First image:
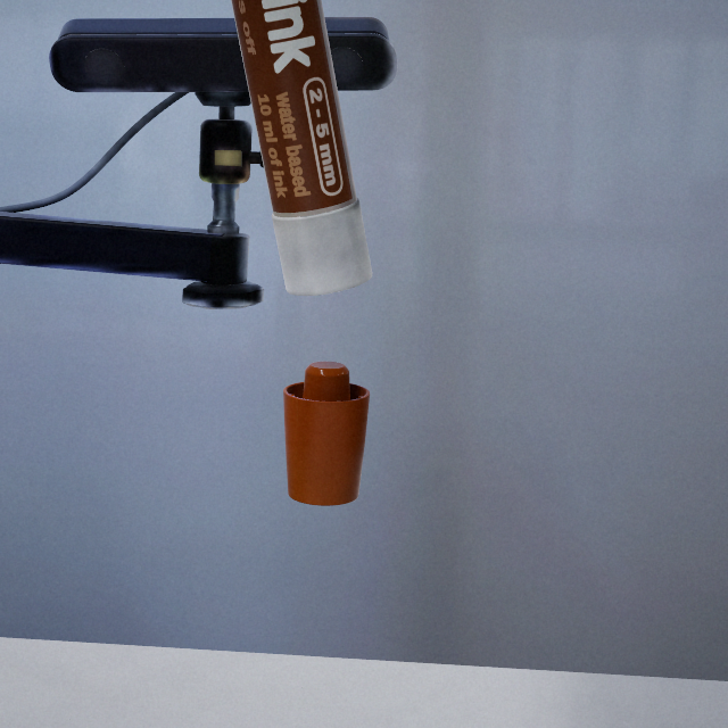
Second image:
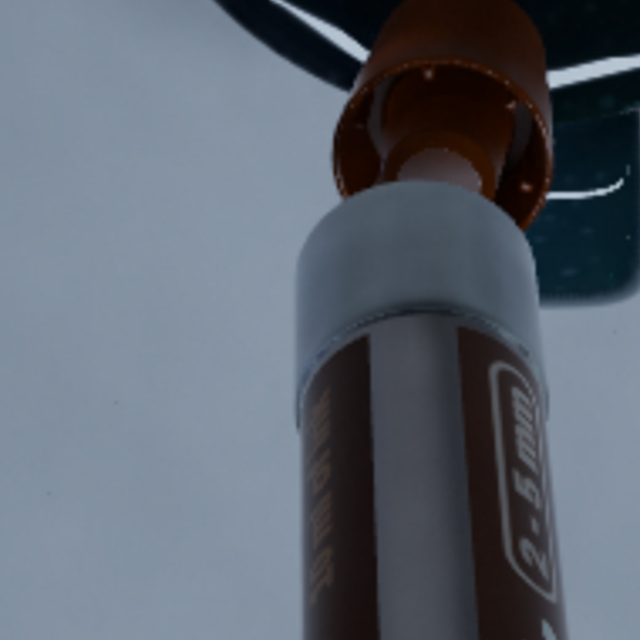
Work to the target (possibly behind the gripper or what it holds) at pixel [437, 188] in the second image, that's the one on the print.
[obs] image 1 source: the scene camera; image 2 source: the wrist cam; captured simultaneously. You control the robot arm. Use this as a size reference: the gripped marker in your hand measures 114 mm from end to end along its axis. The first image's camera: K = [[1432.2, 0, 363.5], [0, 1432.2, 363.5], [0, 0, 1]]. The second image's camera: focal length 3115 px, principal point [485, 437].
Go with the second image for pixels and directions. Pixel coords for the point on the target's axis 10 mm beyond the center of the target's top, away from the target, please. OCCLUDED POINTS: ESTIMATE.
[427, 239]
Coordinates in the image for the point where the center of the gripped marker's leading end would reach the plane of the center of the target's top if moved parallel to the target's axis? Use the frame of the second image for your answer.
[433, 189]
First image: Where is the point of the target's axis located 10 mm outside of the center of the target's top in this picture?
[328, 317]
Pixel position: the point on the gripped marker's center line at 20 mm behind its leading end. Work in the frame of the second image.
[424, 446]
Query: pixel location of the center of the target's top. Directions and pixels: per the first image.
[327, 364]
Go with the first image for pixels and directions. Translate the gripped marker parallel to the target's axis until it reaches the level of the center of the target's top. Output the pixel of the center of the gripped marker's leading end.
[327, 364]
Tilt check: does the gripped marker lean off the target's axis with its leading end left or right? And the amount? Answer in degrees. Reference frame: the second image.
8° left
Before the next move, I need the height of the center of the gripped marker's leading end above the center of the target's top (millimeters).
17.1
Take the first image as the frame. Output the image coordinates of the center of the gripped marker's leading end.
[329, 283]
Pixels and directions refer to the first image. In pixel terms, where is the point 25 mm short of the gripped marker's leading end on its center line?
[307, 163]
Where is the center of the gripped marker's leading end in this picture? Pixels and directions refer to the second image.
[415, 278]
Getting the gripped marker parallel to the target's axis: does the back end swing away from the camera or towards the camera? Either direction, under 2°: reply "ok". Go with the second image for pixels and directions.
Towards
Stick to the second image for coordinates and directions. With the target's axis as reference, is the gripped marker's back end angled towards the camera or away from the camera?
Away
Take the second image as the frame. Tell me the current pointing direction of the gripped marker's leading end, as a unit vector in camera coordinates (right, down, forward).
[-0.05, -0.62, 0.78]
